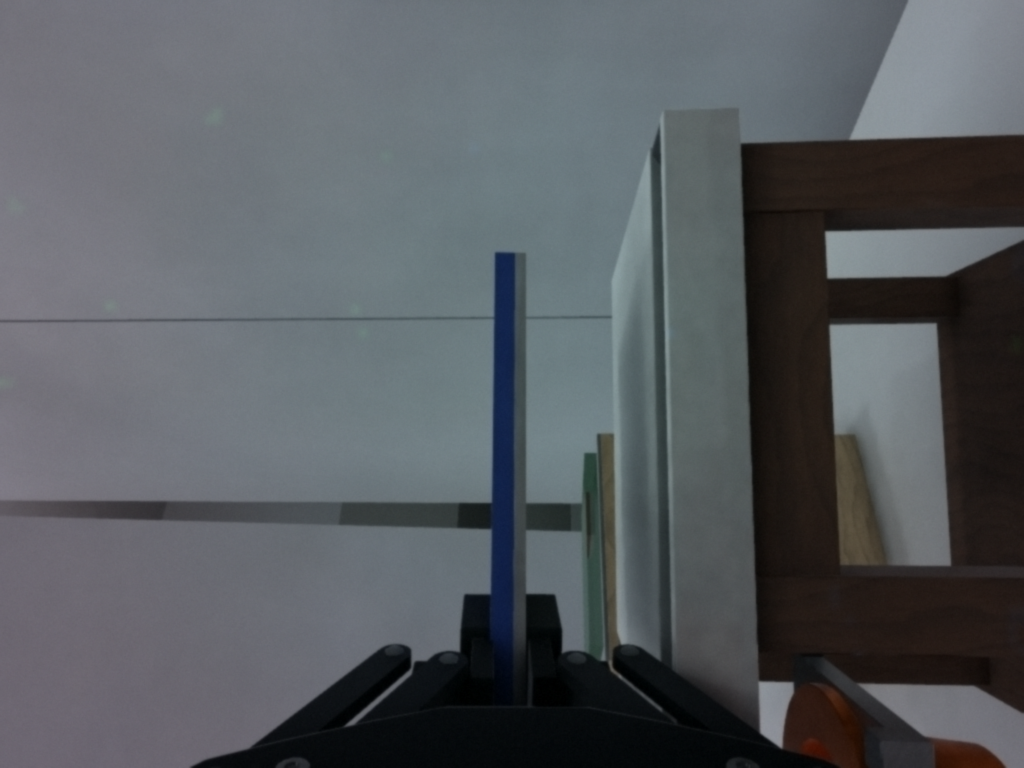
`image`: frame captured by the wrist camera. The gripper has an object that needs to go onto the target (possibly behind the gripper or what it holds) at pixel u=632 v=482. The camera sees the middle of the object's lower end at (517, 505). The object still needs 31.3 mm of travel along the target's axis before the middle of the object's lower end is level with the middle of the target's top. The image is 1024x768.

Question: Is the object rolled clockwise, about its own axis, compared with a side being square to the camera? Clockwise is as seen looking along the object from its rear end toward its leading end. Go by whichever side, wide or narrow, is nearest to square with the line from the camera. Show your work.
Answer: Across its leading end, its midline runs from (517, 714) to (518, 324)
Square to the camera, that would run from (516, 710) to (519, 318)
So it's rolled about 6° anticlockwise
Final answer: No
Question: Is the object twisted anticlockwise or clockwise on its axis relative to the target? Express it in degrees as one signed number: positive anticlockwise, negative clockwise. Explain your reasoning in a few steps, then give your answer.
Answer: Across its leading end, its midline runs from (517, 714) to (518, 324)
Matched to the target, that would run from (516, 705) to (519, 315)
So it's rolled about 10° anticlockwise
Final answer: +10
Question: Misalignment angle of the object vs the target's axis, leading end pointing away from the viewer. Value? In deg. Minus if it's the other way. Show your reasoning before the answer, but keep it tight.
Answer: If it were straight, the object would be seen about 94° from end-on
It's seen about 88° from end-on
Its rear end leans 94 - 88 = 6° toward the viewer, so its leading end points away from the viewer
Final answer: +6
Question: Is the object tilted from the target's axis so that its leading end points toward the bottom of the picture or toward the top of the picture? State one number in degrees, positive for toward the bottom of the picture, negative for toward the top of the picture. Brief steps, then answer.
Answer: Leading end at (517, 505)
10 mm back along its center line: (480, 505)
If it were straight, that would be at (481, 505)
The difference has a component of 0.2 px toward the top of the picture
At about 3.75 px/mm, that's 0.2 / 3.75 = 0.1 mm
Its rear end leans asin(0.1 / 10) = 1° that way, so its leading end points toward the bottom of the picture
Final answer: +1
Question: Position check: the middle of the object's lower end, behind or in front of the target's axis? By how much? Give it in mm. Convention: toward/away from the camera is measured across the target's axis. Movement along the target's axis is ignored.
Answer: Can't tell exactly from this view: probably between 13.0 mm in front and 0.0 mm. A closer look or another angle would help.
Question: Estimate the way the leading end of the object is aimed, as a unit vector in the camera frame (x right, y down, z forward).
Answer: [1.00, 0.01, 0.03]
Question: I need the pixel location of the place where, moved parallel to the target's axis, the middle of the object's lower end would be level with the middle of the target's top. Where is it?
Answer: (634, 506)
